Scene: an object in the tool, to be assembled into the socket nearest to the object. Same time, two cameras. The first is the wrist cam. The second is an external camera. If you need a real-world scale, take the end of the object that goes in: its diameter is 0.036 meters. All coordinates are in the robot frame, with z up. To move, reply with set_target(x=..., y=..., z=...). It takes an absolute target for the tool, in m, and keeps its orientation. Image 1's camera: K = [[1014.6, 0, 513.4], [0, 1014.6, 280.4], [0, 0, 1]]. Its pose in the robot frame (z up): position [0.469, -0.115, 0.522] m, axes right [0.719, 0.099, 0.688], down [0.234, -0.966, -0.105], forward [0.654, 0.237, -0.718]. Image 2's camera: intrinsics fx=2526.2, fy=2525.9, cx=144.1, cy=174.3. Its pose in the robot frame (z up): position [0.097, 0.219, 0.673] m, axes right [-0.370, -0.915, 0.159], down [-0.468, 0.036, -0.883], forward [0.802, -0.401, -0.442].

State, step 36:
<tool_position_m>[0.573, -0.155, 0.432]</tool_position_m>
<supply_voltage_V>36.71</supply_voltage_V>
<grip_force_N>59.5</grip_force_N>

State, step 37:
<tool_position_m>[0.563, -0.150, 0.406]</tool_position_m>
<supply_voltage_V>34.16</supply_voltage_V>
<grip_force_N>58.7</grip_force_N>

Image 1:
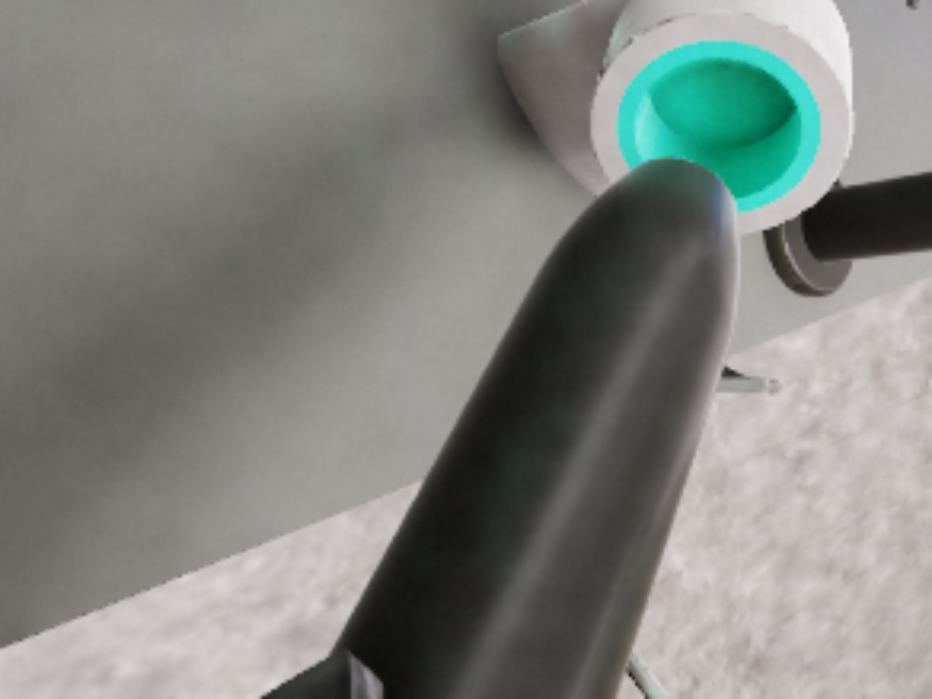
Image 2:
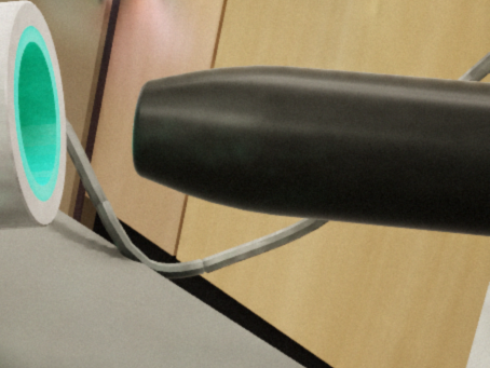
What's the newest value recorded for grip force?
58.7 N
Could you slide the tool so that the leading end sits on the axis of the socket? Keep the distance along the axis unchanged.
set_target(x=0.566, y=-0.150, z=0.411)
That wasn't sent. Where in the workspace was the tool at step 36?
[0.573, -0.155, 0.432]
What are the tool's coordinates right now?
[0.563, -0.150, 0.406]
